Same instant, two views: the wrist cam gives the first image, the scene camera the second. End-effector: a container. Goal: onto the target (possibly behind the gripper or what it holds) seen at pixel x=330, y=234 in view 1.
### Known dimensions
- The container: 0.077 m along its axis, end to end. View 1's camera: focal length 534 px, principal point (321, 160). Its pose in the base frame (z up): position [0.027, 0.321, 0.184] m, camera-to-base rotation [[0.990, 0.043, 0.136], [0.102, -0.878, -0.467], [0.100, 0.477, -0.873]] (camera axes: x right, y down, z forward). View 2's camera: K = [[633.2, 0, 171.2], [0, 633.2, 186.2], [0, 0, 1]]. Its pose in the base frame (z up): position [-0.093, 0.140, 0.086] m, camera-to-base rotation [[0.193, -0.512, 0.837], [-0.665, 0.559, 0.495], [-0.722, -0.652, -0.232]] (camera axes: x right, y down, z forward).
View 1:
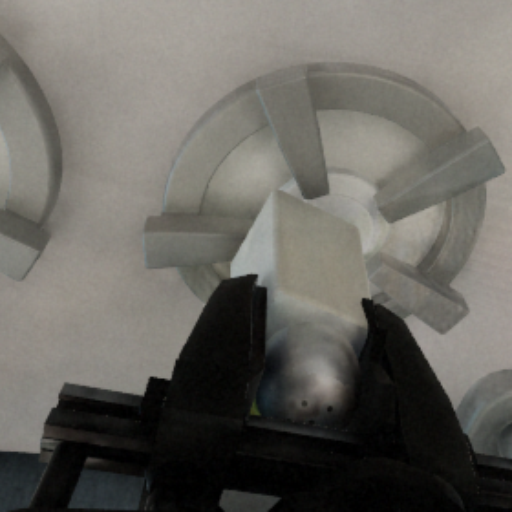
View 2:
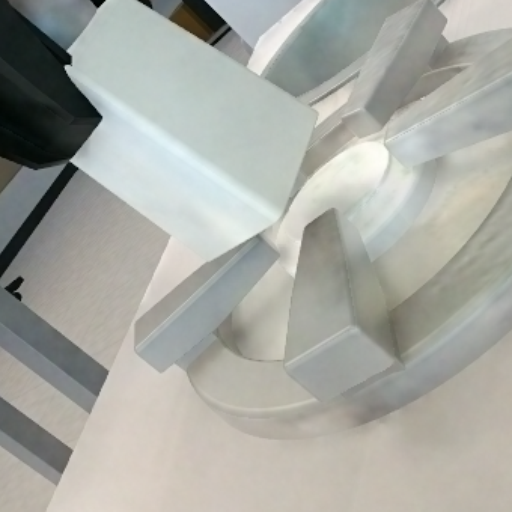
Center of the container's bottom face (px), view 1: (295, 247)
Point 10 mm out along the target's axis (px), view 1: (333, 250)
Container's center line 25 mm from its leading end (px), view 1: (297, 286)
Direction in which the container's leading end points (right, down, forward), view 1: [-0.08, -0.33, 0.94]
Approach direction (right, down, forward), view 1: [-0.10, -0.48, 0.87]
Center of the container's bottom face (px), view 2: (262, 189)
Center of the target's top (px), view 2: (333, 189)
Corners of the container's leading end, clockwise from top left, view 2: (247, 166), (322, 109), (282, 220), (205, 265)
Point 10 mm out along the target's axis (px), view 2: (308, 165)
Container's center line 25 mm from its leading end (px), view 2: (180, 134)
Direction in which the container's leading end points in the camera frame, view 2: [0.82, 0.54, 0.18]
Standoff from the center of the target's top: 19 mm
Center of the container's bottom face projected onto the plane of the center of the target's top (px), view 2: (311, 236)
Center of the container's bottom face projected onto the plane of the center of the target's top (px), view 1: (292, 217)

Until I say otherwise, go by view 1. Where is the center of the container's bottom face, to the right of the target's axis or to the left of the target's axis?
Left

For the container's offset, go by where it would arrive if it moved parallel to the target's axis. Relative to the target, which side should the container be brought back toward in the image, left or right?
Right

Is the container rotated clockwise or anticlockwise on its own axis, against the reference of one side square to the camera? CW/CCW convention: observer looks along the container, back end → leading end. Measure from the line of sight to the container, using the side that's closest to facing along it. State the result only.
Clockwise

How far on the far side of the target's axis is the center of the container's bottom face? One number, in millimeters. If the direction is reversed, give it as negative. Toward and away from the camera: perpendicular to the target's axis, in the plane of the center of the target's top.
-11

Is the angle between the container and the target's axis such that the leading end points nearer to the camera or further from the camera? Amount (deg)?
9° further

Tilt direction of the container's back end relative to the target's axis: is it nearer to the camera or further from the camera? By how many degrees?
9° nearer

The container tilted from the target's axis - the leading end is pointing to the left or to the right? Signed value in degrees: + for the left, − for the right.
0

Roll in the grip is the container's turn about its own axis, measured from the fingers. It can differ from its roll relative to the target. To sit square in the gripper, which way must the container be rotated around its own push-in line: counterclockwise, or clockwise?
It must be rotated counterclockwise, by 13 degrees.

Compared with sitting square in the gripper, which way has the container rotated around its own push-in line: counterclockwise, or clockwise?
It has rotated clockwise, by 13 degrees.

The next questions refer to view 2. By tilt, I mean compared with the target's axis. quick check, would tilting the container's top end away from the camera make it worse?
yes

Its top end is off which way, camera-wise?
Away from the camera.
